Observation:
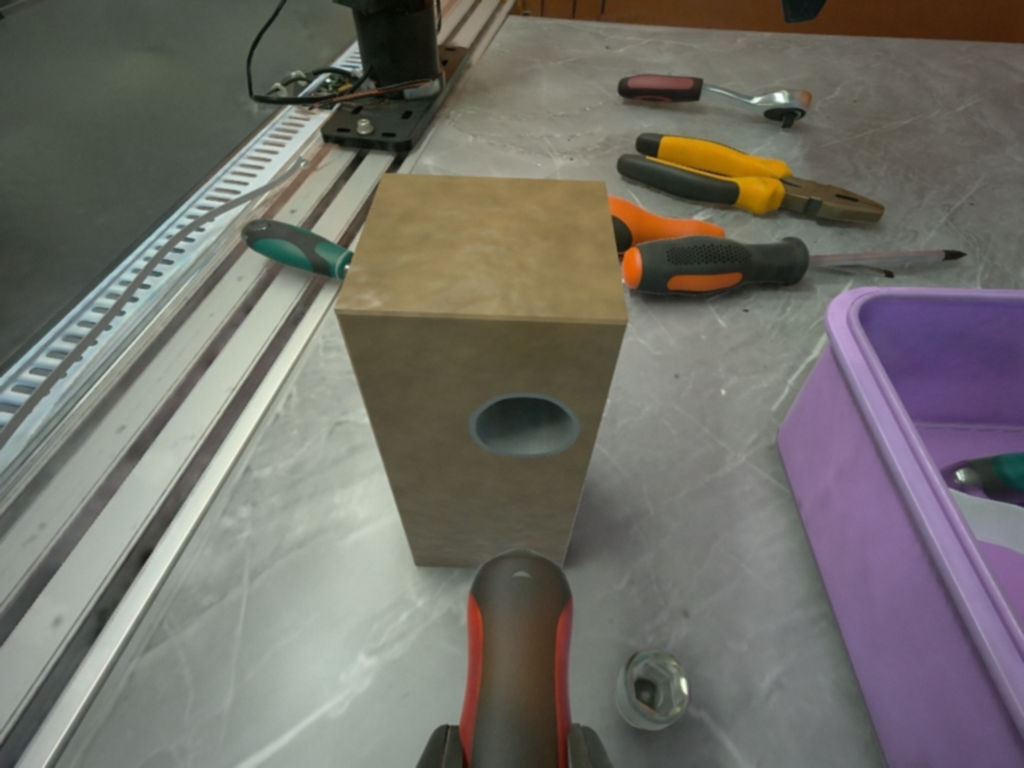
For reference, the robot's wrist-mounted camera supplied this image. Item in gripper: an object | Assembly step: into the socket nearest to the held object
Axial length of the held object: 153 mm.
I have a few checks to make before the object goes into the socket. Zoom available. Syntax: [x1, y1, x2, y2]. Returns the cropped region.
[280, 258, 790, 768]
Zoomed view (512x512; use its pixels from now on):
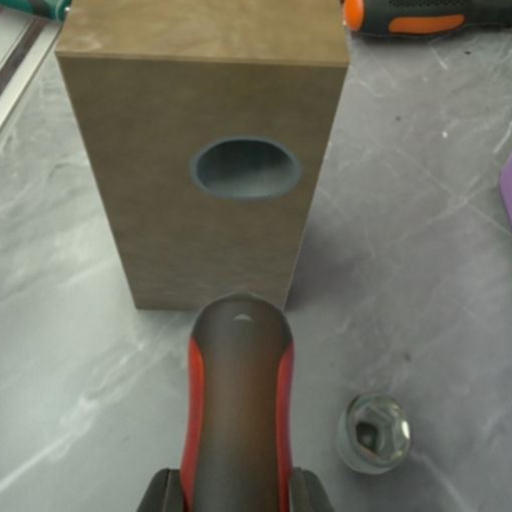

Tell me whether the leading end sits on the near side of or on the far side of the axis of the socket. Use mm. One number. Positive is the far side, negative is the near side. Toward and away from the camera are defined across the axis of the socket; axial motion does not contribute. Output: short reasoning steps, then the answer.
Leading end at (243, 298), socket at (245, 171)
Gap along the axis ≈ 28.9 mm
Pushed straight in, it lands at (244, 177)
Its miss has a component of 6.0 px to the far side
Scale that way ≈ 2.46 px/mm
Offset = 6.0 / 2.46 = 2.4 mm
Answer: 2.4

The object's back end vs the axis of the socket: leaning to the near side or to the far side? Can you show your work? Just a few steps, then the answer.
Leading end at (243, 298)
30 mm back along its center line: (236, 480)
If it were straight, that would be at (240, 479)
The difference has a component of 2.1 px to the far side
At about 0.73 px/mm, that's 2.1 / 0.73 = 2.9 mm
Its back end leans asin(2.9 / 30) = 6° that way, so its leading end points to the near side
Answer: Far side

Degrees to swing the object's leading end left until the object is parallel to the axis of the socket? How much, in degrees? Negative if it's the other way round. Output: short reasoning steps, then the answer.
Leading end at (243, 298)
30 mm back along its center line: (236, 480)
If it were straight, that would be at (240, 479)
The difference has a component of 4.4 px left
At about 6.11 px/mm, that's 4.4 / 6.11 = 0.7 mm
Its back end leans asin(0.7 / 30) = 1° that way, so its leading end points right
Answer: 1

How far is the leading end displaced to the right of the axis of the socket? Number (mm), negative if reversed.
-0.2

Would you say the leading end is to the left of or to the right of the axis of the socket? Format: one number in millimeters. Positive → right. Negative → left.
-0.2

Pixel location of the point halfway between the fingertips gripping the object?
(235, 506)

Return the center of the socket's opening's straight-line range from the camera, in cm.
12.1 cm

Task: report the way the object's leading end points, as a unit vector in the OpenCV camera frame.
[0.05, -0.83, 0.56]

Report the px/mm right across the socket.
4.4
